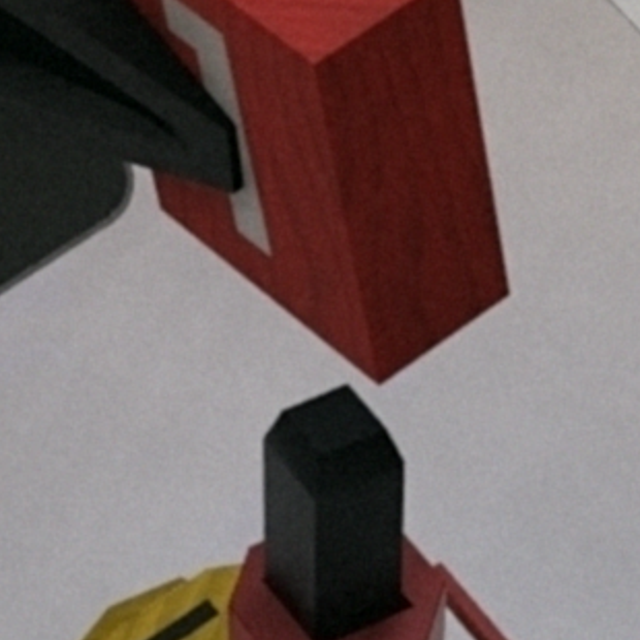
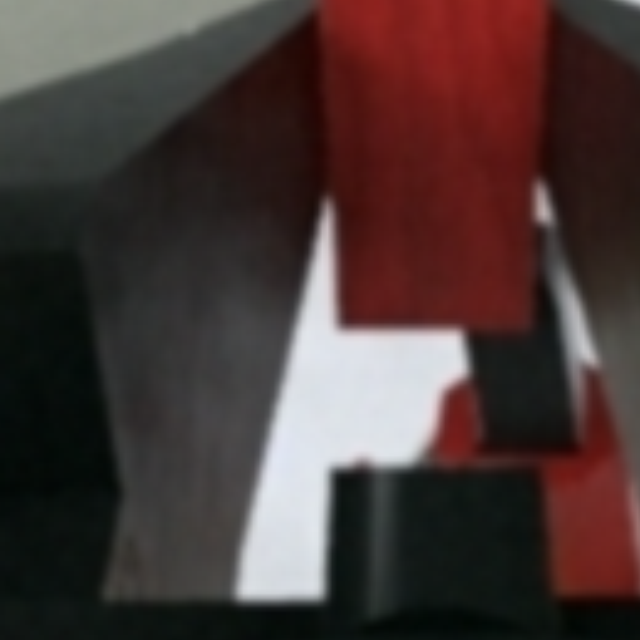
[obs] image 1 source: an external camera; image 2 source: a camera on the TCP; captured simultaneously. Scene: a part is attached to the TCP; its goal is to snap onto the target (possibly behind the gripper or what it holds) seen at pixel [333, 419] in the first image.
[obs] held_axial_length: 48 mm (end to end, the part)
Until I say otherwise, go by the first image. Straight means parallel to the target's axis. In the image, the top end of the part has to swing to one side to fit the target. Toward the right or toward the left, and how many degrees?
Toward the right, 9°
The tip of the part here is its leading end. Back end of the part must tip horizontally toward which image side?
Right
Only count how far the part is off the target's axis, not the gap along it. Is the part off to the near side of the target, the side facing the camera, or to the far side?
far
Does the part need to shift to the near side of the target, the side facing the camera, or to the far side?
near
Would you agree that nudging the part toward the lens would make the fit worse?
No
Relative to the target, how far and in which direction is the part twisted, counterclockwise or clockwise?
It's twisted 13° counterclockwise.
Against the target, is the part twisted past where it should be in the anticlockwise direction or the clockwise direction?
anticlockwise
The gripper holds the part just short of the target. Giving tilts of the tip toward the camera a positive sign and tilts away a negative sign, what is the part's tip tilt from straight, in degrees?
-3°
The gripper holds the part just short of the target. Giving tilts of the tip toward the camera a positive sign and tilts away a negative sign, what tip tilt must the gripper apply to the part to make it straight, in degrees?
+3°
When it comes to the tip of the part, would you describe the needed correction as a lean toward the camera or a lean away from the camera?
Toward
